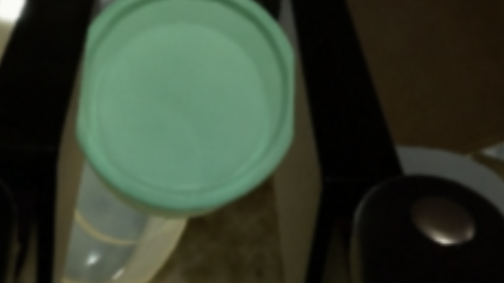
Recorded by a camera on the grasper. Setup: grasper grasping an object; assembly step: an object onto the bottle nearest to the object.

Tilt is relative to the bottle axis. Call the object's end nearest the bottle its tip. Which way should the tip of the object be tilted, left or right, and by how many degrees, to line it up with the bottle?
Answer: Left, 6 degrees

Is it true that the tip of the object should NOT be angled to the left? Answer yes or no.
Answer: no

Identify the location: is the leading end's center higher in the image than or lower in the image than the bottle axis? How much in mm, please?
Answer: 4.7 mm higher

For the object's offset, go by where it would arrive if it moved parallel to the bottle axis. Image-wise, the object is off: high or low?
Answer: High

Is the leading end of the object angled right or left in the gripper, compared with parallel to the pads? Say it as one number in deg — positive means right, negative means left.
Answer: 0

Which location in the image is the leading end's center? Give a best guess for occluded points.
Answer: (177, 120)

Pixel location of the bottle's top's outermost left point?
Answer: (68, 173)

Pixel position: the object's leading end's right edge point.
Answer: (270, 122)

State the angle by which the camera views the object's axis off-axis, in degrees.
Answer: 10

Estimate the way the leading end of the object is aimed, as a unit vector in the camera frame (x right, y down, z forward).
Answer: [-0.12, 0.34, 0.93]

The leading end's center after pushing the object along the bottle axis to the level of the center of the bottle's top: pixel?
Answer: (154, 144)
